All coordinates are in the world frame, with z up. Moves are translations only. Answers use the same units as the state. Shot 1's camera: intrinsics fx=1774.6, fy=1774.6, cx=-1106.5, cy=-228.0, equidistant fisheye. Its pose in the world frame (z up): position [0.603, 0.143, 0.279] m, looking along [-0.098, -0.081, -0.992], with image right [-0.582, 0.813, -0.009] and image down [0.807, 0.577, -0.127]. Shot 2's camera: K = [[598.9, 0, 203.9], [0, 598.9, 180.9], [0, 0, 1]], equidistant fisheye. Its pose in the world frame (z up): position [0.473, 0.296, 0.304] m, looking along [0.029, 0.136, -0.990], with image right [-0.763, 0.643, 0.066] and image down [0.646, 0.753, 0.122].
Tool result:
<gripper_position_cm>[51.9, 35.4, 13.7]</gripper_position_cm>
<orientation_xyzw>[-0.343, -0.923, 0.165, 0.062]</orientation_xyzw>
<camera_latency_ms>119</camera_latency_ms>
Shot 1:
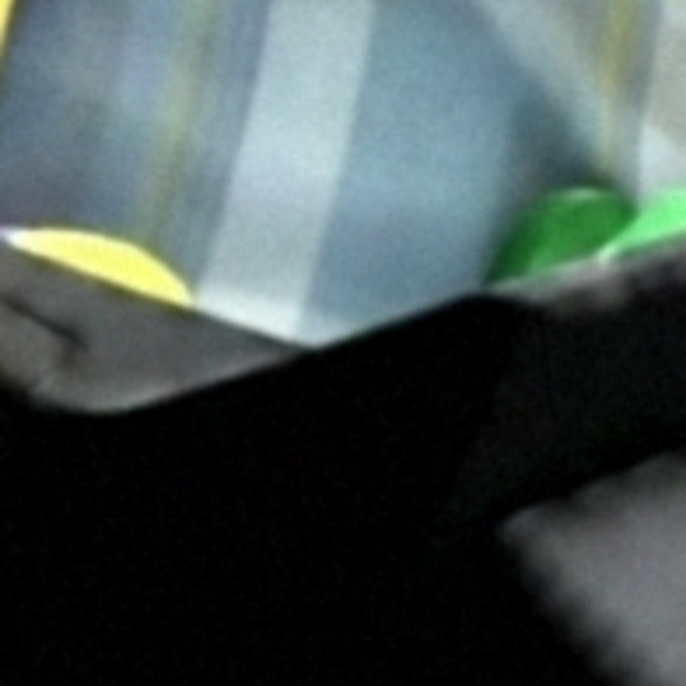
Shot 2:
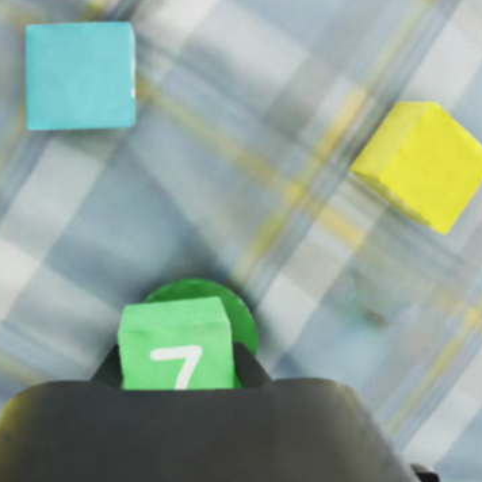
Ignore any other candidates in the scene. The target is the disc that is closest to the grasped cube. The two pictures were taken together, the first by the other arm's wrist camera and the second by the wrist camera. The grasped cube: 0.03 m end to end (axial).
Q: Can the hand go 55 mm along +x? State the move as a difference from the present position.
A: [5.5, 0.0, 0.0]
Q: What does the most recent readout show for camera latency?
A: 119 ms
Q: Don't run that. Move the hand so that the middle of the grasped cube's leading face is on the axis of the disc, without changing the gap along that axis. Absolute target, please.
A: [51.8, 36.2, 13.7]
